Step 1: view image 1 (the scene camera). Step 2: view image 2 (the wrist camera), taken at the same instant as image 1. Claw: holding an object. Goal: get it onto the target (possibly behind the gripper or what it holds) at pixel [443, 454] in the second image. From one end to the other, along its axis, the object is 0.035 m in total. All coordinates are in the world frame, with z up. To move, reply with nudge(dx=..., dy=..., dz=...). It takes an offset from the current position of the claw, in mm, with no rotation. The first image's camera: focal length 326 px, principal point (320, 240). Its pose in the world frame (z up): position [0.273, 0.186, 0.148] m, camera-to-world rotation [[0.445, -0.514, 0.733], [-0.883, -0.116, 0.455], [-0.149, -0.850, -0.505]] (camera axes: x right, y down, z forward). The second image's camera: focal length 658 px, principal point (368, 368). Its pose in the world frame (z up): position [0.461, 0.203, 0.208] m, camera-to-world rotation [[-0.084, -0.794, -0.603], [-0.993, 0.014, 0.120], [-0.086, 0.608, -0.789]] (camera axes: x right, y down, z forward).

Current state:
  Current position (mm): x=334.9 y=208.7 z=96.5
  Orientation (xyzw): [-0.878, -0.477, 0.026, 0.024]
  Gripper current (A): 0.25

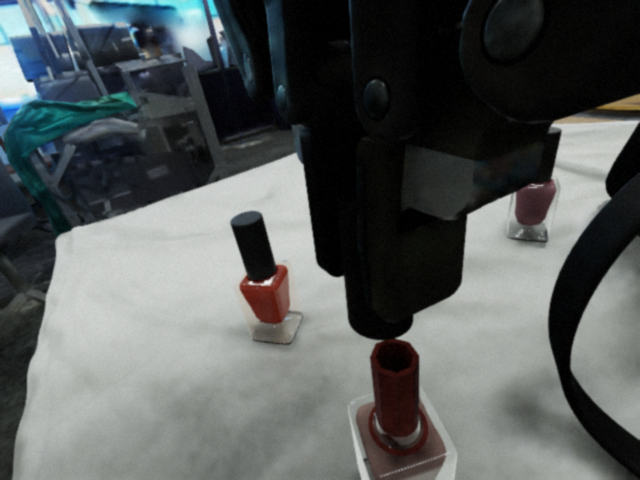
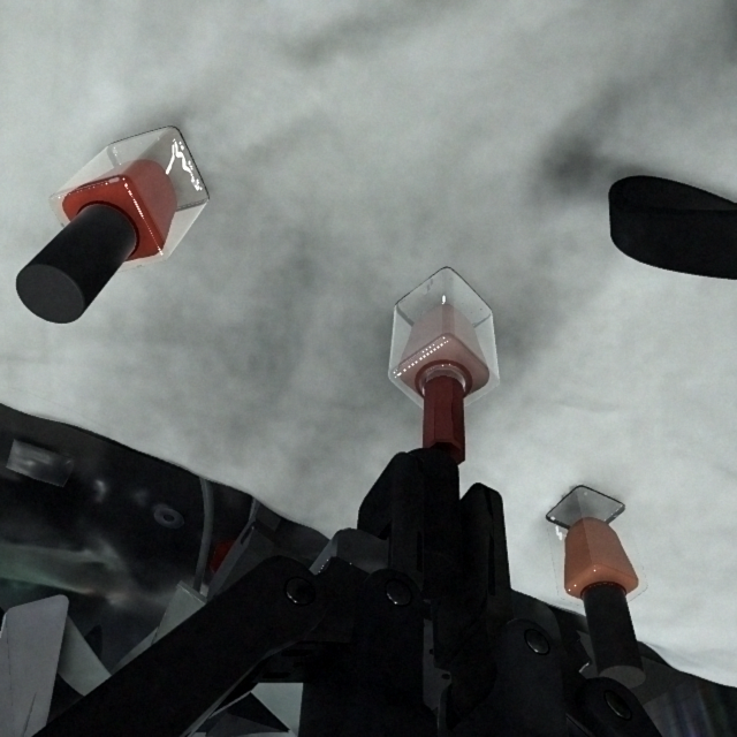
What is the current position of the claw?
x=334.9 y=208.7 z=96.5
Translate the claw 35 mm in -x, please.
nudge(dx=-35.0, dy=0.0, dz=0.0)
